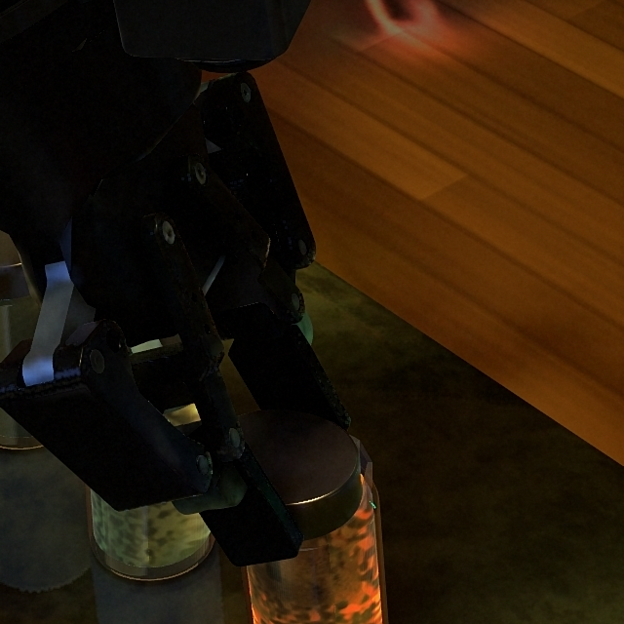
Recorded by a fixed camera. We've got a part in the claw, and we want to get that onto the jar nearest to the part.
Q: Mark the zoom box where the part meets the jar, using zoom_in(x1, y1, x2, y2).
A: zoom_in(120, 324, 420, 624)
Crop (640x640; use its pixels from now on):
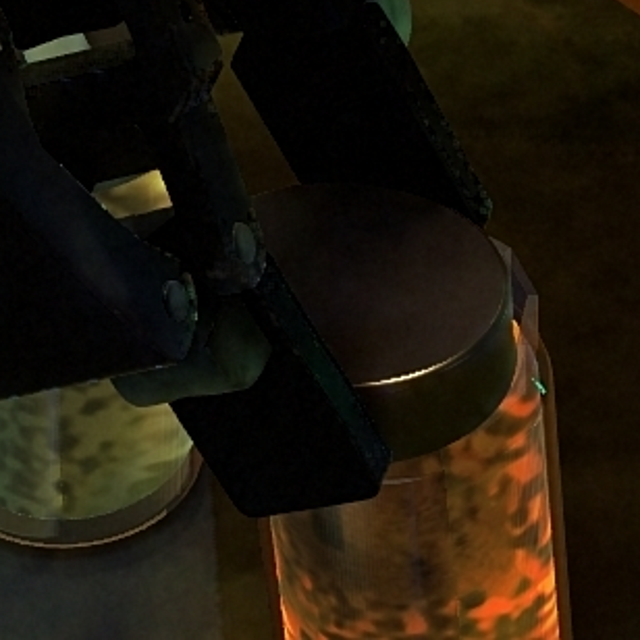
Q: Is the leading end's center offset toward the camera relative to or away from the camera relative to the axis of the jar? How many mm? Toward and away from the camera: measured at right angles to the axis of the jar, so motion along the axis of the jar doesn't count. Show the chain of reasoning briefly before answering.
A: Leading end at (344, 356), jar at (390, 304)
Gap along the axis ≈ 3.2 mm
Pushed straight on, it lands at (344, 373)
Its miss has a component of 68.8 px toward the camera
Scale that way ≈ 5.03 px/mm
Offset = 68.8 / 5.03 = 13.7 mm
=> toward, 13.7 mm
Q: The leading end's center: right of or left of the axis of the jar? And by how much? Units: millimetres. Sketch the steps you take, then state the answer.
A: Leading end at (344, 356), jar at (390, 304)
Gap along the axis ≈ 3.2 mm
Pushed straight on, it lands at (344, 373)
Its miss has a component of 47.3 px left
Scale that way ≈ 7.43 px/mm
Offset = 47.3 / 7.43 = 6.4 mm
=> left, 6.4 mm
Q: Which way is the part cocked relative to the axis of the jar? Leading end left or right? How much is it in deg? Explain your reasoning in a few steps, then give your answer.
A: Leading end at (344, 356)
10 mm back along its center line: (344, 297)
If it were straight, that would be at (342, 300)
The difference has a component of 1.3 px right
At about 7.59 px/mm, that's 1.3 / 7.59 = 0.2 mm
Its back end leans asin(0.2 / 10) = 1° that way, so its leading end points left
=> left, 1°
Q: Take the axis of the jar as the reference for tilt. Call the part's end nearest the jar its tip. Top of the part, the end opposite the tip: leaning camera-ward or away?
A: Away
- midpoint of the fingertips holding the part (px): (384, 372)
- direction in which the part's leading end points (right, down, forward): [-0.01, 0.82, 0.57]
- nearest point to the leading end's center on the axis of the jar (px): (390, 286)
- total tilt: 3°
